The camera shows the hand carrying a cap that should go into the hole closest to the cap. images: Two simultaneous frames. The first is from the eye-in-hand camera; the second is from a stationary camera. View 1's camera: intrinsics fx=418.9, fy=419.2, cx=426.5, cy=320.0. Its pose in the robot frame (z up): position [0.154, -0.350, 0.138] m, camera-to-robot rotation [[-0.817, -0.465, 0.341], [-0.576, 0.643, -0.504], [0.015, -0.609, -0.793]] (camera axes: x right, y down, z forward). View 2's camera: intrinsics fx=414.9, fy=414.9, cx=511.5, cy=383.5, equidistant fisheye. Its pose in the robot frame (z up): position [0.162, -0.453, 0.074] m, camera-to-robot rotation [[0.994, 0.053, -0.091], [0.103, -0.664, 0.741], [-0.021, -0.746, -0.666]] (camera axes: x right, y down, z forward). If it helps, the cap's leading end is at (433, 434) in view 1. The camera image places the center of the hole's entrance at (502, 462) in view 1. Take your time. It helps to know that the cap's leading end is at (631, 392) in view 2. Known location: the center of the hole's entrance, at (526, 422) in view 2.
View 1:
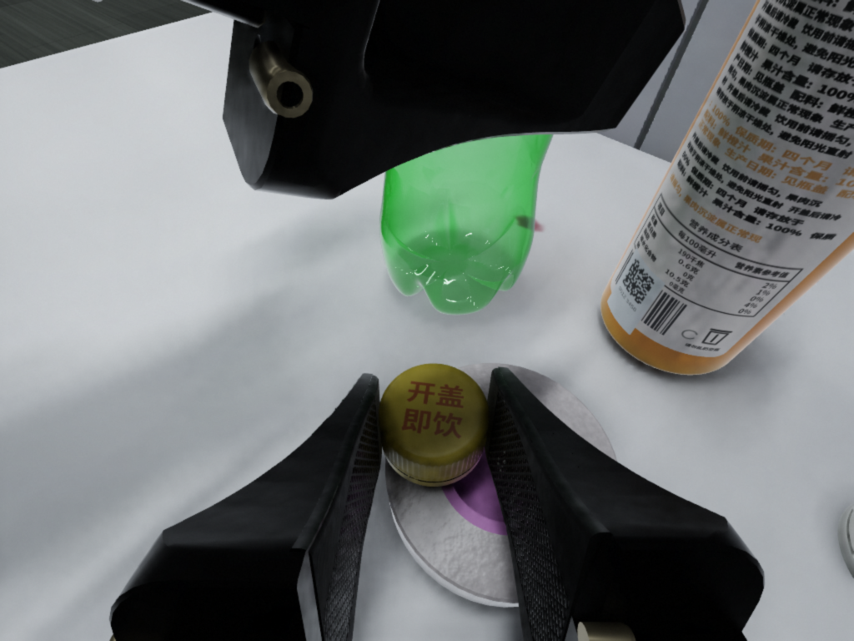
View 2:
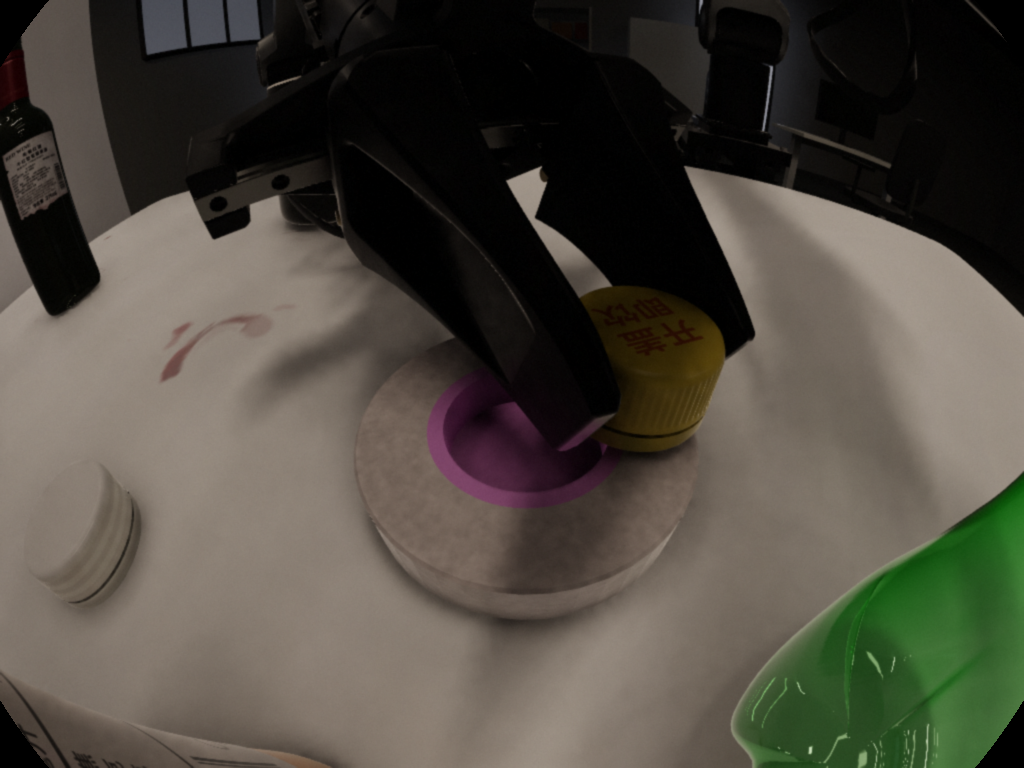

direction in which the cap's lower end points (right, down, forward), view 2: [0.00, 0.74, 0.67]
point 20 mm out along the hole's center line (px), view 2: (526, 338)
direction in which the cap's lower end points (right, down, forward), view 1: [-0.01, 0.62, 0.78]

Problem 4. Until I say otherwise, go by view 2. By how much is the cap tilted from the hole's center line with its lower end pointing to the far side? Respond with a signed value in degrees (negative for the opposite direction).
0
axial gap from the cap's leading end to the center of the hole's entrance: 4 mm
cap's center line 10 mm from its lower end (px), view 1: (433, 419)

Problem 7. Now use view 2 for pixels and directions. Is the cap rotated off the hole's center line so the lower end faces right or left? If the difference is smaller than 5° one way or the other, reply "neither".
neither

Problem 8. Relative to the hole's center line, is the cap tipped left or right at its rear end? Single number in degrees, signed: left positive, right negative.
-1
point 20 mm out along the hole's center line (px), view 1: (514, 435)
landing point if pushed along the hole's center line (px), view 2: (628, 405)
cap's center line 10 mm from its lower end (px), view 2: (641, 353)
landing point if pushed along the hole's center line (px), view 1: (432, 438)

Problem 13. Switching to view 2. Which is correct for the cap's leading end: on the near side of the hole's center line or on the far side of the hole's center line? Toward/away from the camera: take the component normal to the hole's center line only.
far side

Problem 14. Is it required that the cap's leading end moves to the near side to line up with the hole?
yes

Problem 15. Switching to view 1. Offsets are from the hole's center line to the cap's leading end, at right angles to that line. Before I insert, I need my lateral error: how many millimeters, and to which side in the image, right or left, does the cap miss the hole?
22 mm, left

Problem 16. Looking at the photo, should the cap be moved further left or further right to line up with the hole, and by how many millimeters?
Further right, 22 mm
